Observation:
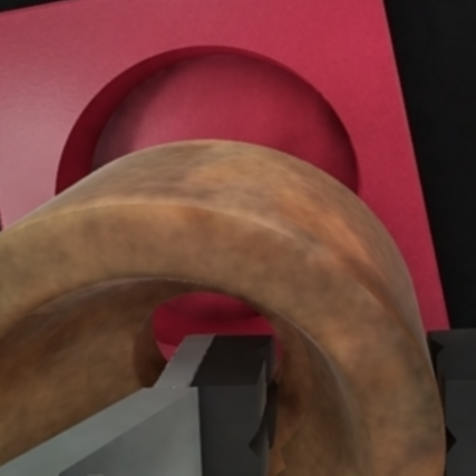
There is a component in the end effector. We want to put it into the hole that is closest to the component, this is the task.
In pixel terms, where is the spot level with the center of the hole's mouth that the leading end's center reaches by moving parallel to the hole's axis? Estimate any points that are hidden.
(246, 278)

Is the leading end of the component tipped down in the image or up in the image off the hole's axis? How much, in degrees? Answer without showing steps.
Up, 12 degrees

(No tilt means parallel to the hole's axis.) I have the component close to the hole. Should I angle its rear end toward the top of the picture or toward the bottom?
Top

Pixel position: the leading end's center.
(221, 327)

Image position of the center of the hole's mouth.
(210, 197)

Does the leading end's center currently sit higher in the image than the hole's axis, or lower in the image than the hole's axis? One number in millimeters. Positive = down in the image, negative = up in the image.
21.1

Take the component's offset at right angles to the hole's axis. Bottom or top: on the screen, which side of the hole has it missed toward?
bottom

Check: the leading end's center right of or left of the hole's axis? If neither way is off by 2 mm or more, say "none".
Right

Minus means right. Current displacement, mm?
-9.3 mm

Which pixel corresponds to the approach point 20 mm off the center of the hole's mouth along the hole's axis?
(188, 211)

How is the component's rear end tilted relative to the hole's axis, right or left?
Left
